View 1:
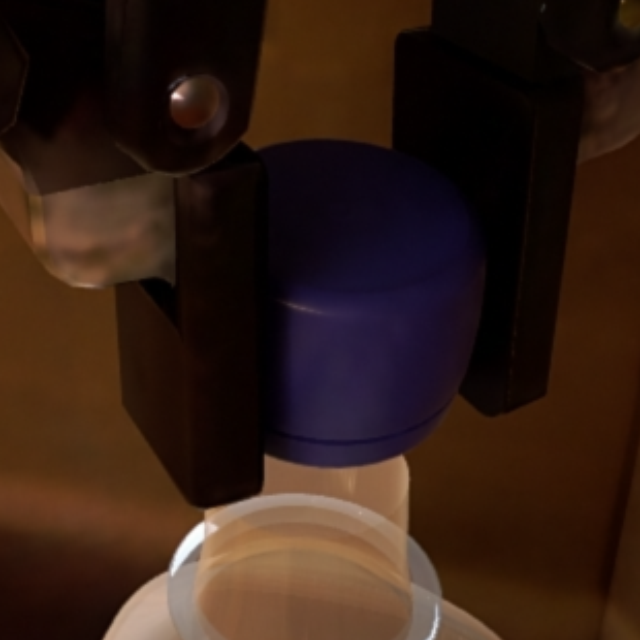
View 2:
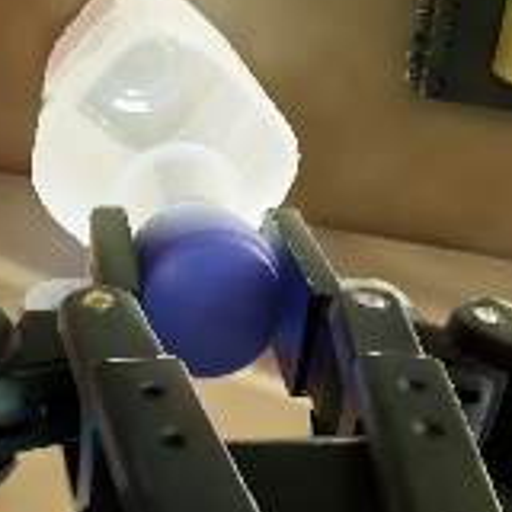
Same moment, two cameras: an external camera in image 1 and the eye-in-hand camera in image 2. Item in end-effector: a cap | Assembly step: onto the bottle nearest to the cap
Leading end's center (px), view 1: (317, 370)
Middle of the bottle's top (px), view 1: (307, 468)
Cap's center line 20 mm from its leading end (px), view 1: (337, 224)
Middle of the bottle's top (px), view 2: (187, 244)
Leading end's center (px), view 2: (192, 271)
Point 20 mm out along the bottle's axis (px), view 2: (198, 288)
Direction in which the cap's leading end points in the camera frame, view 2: [0.01, -0.23, 0.97]
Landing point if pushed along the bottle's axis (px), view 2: (185, 242)
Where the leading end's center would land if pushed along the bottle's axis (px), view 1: (313, 470)
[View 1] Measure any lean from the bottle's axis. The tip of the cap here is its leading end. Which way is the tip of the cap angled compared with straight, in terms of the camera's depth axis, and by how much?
Away from the camera, 9°
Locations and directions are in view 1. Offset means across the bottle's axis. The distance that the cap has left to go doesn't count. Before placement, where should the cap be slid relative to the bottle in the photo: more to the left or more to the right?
It should be slid more to the left.
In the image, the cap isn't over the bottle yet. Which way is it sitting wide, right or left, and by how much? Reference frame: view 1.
Right, 1 mm
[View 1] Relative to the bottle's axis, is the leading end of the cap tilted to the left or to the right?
Left
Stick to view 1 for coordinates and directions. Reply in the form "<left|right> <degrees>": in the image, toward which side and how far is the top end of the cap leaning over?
right 4
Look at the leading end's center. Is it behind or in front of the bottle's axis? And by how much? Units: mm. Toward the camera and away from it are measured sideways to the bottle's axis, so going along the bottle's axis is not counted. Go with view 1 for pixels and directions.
0 mm
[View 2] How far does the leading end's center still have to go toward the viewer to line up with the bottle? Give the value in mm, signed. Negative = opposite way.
-1
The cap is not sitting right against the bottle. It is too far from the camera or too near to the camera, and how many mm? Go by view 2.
Too near to the camera, by 1 mm.
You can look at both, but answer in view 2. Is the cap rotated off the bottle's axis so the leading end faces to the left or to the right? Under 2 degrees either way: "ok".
Left
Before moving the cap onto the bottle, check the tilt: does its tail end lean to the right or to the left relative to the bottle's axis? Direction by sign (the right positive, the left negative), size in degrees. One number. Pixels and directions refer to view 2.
4
